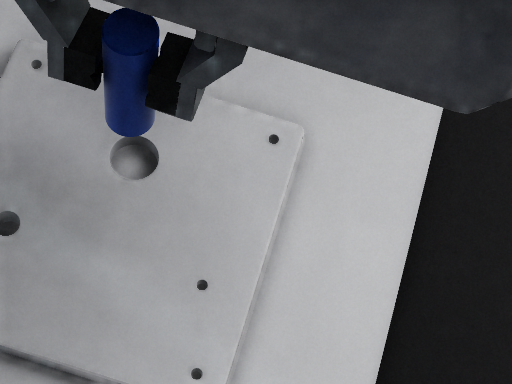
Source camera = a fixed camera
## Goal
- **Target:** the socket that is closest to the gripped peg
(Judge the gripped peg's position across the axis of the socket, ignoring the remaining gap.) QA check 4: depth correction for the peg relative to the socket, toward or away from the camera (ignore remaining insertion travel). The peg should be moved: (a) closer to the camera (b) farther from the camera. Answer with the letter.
b
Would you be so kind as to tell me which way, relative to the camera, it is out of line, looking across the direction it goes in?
Toward the camera
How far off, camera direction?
1 mm too close to the camera.
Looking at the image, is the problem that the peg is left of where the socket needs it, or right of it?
It's left of it.
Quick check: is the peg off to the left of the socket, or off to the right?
It's off to the left.
